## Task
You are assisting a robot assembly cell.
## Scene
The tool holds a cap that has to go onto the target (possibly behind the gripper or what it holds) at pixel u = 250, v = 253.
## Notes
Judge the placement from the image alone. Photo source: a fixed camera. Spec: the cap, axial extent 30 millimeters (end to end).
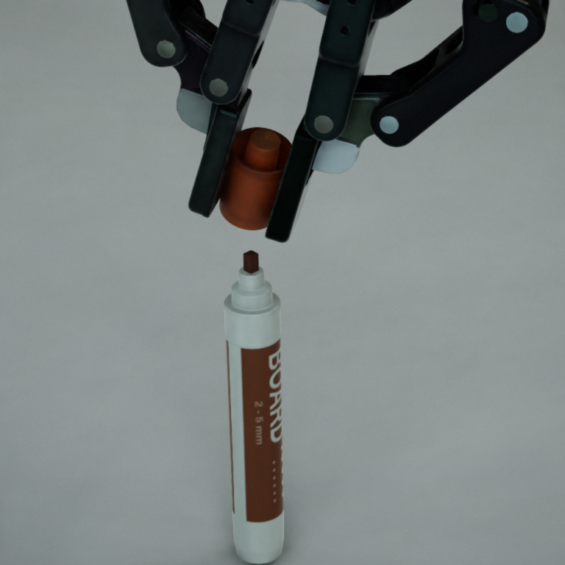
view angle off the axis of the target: 63°
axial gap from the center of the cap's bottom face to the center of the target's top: 0.015 m
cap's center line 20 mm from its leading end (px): [259, 163]
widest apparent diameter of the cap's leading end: 59 px
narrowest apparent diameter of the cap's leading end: 42 px
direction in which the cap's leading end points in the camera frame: [-0.18, 0.66, 0.73]
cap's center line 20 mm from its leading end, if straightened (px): [246, 149]

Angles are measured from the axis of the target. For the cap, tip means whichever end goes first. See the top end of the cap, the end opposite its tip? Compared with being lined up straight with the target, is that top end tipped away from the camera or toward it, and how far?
Toward the camera, 20 degrees.

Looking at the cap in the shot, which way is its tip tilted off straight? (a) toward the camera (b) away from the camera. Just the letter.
b

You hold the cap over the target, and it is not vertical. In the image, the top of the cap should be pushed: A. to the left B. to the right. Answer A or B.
A
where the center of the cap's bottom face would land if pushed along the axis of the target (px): [249, 253]
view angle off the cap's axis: 45°
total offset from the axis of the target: 0.000 m
